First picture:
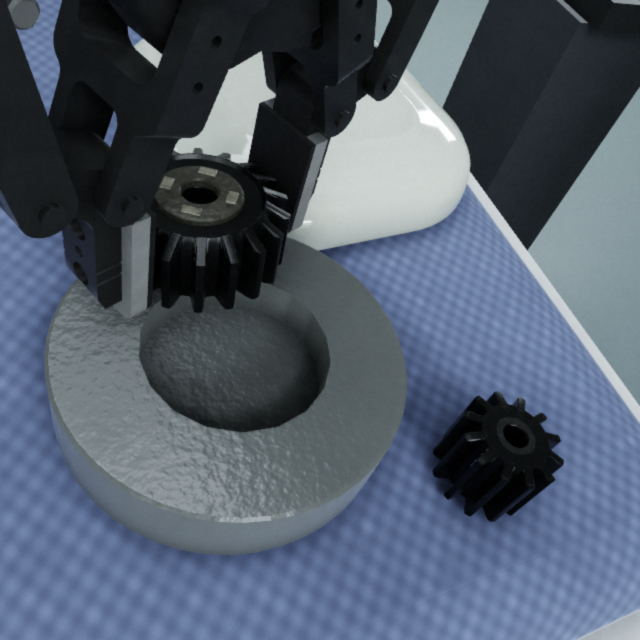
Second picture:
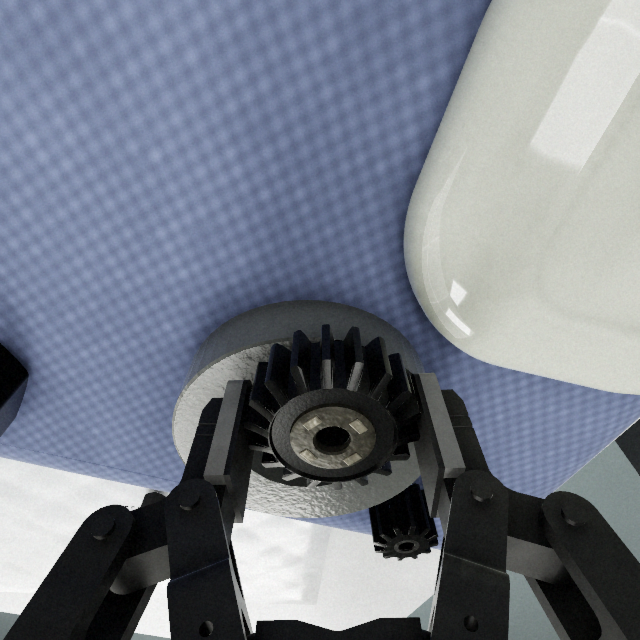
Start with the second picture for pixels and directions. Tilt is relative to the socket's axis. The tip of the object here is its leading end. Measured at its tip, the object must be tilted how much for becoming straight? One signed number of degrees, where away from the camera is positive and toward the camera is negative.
-4°

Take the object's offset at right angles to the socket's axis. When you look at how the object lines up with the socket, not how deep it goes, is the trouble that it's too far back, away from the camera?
No

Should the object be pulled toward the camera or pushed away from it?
pushed

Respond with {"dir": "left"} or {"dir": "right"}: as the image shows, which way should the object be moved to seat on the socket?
{"dir": "left"}

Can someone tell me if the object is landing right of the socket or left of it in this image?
It's landing right of it.
